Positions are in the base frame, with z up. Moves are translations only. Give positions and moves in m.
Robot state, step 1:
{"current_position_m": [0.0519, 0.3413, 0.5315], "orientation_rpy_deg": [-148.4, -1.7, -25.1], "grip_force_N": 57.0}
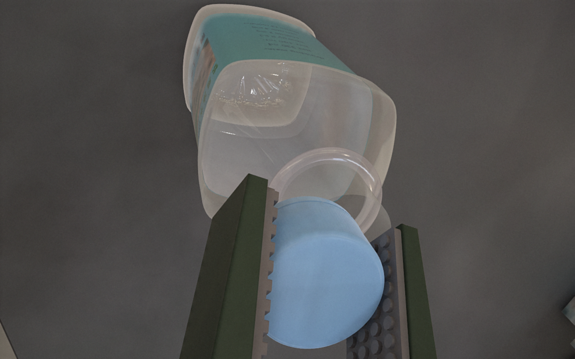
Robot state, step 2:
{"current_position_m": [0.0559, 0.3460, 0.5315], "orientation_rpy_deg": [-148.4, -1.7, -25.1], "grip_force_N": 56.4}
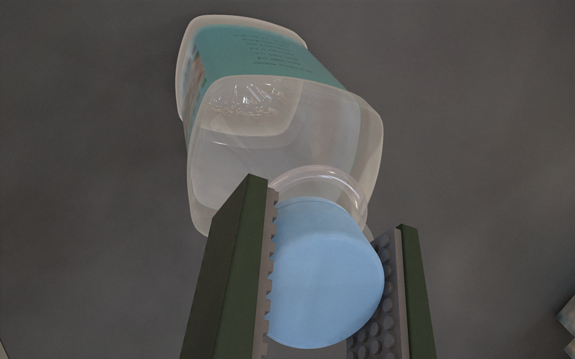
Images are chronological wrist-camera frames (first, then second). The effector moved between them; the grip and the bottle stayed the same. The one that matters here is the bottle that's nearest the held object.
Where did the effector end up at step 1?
[0.0519, 0.3413, 0.5315]

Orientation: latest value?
[-148.4, -1.7, -25.1]

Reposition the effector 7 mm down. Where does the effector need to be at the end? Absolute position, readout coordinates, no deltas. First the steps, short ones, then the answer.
Now at [0.0559, 0.3460, 0.5315]
Move by [0.0000, 0.0000, -0.0070]
x: 0.0559 + 0.0000 = 0.0559
y: 0.3460 + 0.0000 = 0.3460
z: 0.5315 - 0.0070 = 0.5245
So: [0.0559, 0.3460, 0.5245]
